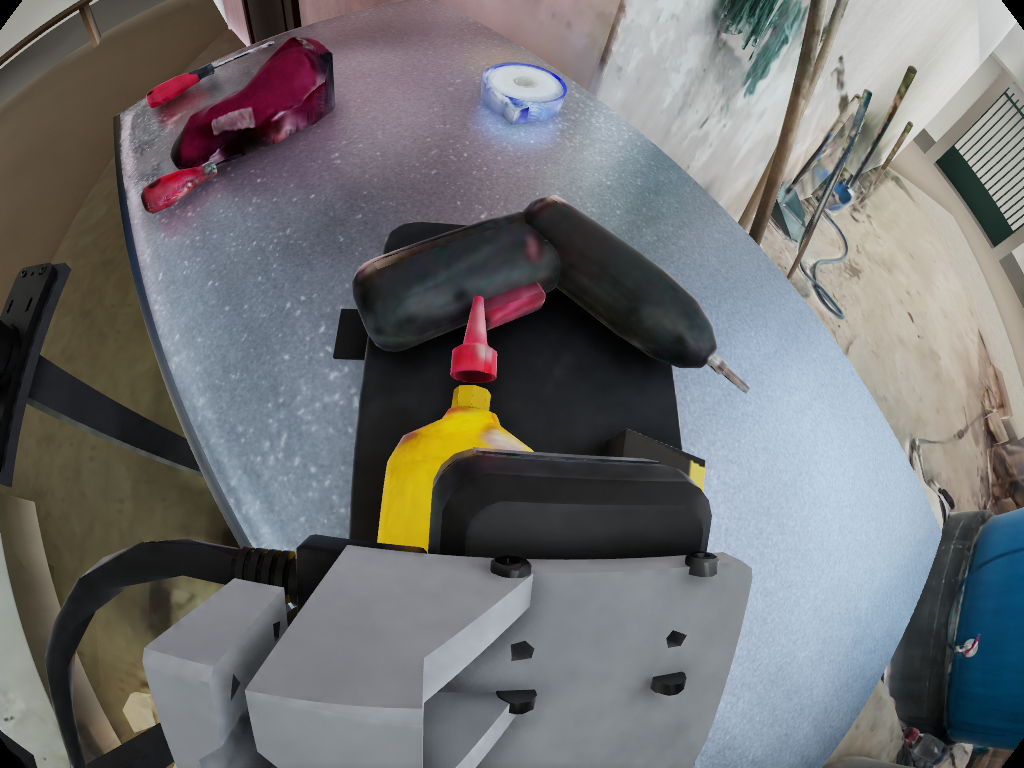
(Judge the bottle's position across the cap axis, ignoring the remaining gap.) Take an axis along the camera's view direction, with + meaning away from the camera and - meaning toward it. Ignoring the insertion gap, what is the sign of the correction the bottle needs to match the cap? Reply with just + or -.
+
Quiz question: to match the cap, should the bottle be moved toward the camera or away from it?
Away from it
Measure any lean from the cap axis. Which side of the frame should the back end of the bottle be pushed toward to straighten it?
Right
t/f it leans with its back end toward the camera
true
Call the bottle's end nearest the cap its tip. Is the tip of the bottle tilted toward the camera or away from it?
away
